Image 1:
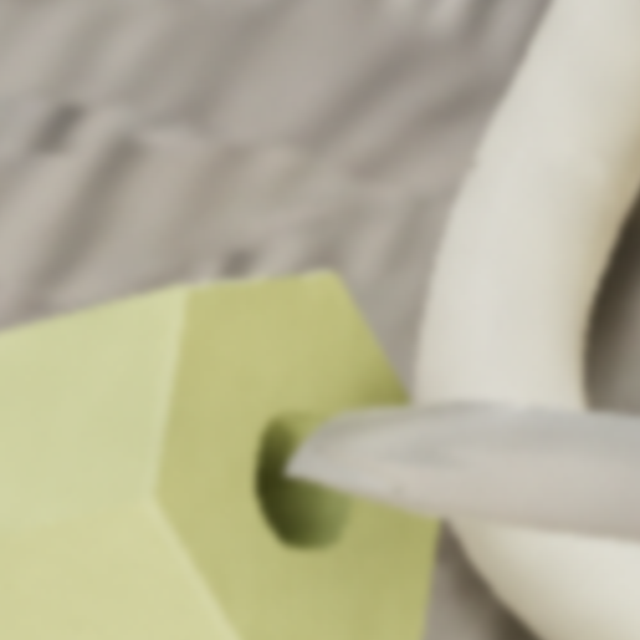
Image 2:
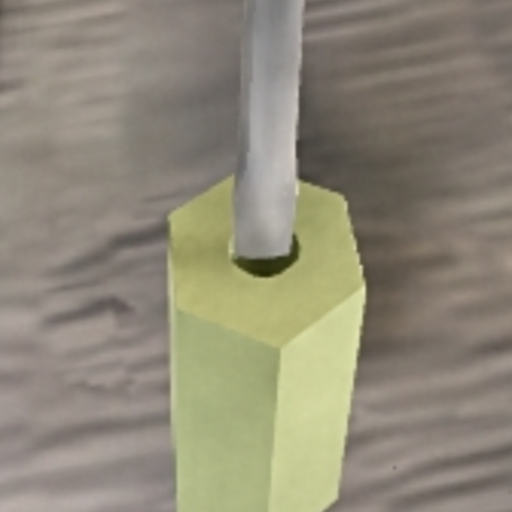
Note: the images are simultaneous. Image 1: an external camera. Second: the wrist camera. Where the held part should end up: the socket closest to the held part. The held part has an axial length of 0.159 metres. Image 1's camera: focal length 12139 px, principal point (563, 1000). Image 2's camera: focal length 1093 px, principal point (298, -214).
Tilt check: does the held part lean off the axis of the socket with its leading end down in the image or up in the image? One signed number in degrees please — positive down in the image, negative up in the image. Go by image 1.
-18
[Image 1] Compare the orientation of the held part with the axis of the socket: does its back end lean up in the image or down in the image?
Down
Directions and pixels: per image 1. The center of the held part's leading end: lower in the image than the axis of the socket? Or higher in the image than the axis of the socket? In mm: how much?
Higher, 1.6 mm
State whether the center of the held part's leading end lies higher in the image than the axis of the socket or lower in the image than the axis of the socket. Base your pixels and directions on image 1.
Higher
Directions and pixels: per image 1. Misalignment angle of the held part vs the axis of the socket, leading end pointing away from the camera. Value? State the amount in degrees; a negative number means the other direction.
-5
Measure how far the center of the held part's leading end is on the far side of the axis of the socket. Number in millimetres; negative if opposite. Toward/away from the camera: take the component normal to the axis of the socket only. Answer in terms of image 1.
-0.2
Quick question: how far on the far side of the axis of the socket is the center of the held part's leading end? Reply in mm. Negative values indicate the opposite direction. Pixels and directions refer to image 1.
-0.2
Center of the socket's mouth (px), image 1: (303, 480)
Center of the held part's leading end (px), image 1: (313, 441)
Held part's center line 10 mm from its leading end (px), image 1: (503, 464)
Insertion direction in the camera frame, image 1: [-0.78, 0.17, 0.61]
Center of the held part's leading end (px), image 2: (261, 255)
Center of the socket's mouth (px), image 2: (264, 248)
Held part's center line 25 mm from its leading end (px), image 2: (273, 26)
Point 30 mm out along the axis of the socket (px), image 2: (277, 35)
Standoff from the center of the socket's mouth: 1.2 mm
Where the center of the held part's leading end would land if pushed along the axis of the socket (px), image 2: (261, 262)
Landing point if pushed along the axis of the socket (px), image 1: (292, 446)
